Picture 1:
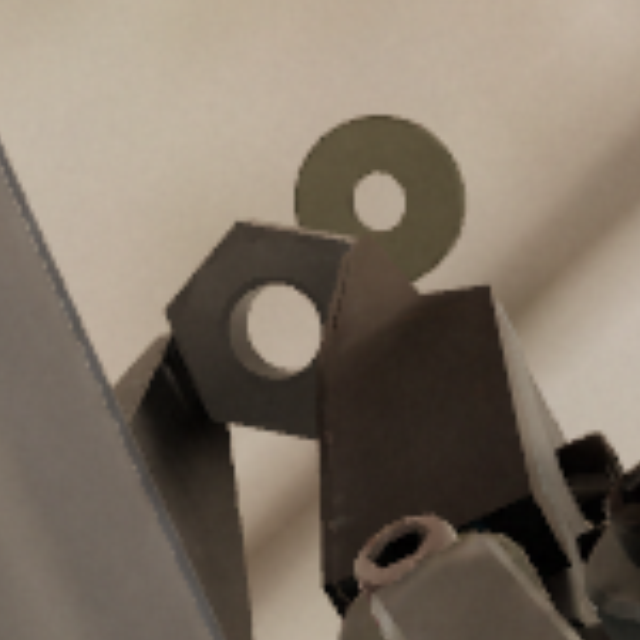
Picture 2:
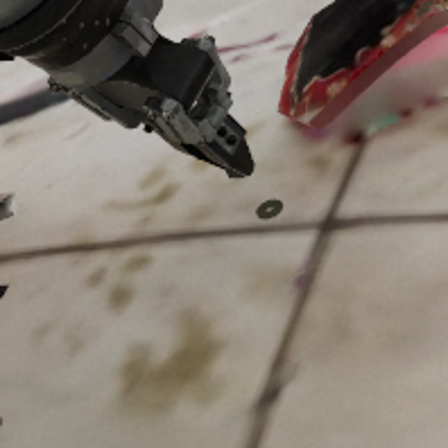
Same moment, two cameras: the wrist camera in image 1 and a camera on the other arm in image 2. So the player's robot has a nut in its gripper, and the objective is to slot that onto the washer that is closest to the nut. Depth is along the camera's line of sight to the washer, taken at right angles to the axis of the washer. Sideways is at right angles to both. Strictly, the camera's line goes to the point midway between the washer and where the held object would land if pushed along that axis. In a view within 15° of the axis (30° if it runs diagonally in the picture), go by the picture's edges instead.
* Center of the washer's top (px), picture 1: [376, 202]
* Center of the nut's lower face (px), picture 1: [292, 323]
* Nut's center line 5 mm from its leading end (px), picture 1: [281, 328]
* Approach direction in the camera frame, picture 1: [0.28, -0.06, 0.96]
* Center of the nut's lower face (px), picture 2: [240, 170]
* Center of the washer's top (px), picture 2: [269, 207]
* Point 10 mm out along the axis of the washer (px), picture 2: [263, 194]
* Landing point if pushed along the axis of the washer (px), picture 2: [259, 215]
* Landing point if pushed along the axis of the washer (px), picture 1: [399, 283]
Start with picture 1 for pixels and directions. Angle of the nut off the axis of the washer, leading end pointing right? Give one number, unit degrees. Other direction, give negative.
-6
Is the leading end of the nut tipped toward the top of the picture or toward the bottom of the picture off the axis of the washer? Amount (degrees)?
2° down
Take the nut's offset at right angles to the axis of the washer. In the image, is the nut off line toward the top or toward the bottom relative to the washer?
Toward the bottom
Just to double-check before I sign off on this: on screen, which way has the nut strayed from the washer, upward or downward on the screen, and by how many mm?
Downward, 7.4 mm
